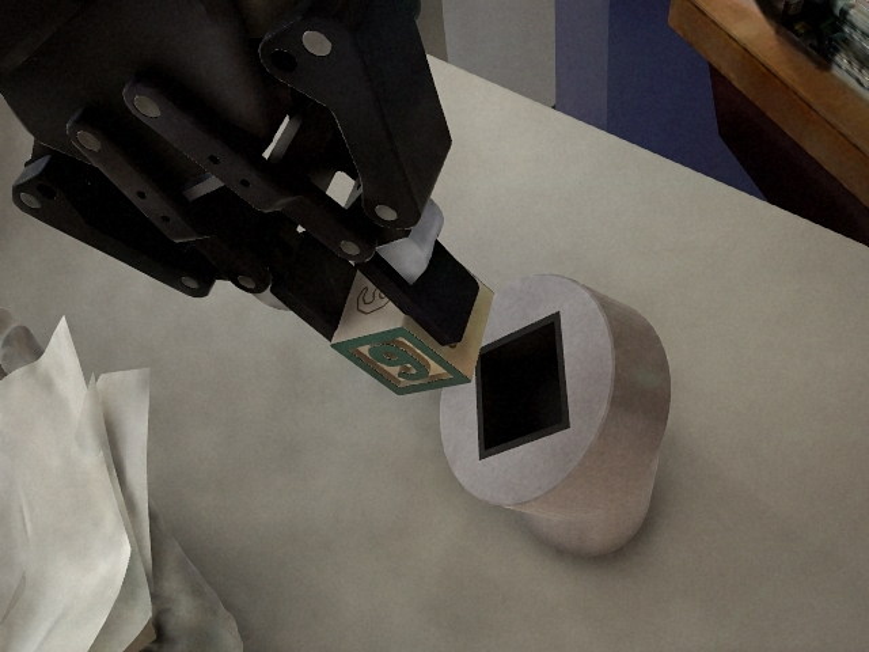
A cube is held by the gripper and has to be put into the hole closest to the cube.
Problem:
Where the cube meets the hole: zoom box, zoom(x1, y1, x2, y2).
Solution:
zoom(330, 190, 660, 520)
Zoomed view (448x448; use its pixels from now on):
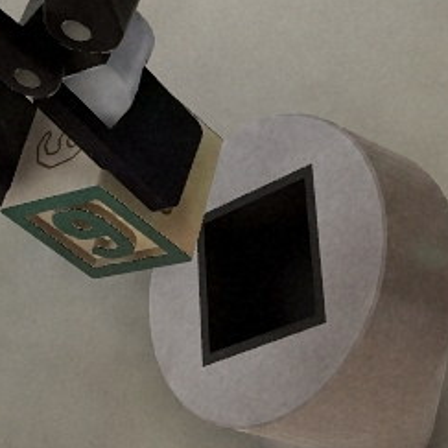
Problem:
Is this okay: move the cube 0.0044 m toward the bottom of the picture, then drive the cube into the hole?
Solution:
No. Tilt the cube's rear end 15 deg toward the bottom of the picture, pivoting on its leading end. Twist it 8 deg anticlockwise, as seen from its rear end. Then make that move, and guide it straight in.
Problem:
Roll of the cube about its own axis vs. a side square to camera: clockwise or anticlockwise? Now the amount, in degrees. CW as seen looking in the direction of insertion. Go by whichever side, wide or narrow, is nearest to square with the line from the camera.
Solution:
anticlockwise, 36 deg
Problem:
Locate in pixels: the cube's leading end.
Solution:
(158, 210)
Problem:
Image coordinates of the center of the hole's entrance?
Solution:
(256, 266)
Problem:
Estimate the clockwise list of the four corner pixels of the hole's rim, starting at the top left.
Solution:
(203, 223), (304, 177), (316, 314), (209, 353)
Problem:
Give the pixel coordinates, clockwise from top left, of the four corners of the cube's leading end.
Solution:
(126, 166), (225, 141), (194, 261), (93, 279)
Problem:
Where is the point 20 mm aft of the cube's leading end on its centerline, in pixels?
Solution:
(98, 163)
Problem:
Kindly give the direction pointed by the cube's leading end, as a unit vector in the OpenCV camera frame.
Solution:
[0.64, 0.52, 0.57]
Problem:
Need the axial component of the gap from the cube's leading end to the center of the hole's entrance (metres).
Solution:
0.0323 m
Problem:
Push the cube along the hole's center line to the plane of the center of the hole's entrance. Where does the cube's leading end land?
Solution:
(260, 247)
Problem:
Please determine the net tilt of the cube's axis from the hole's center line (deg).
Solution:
15 deg
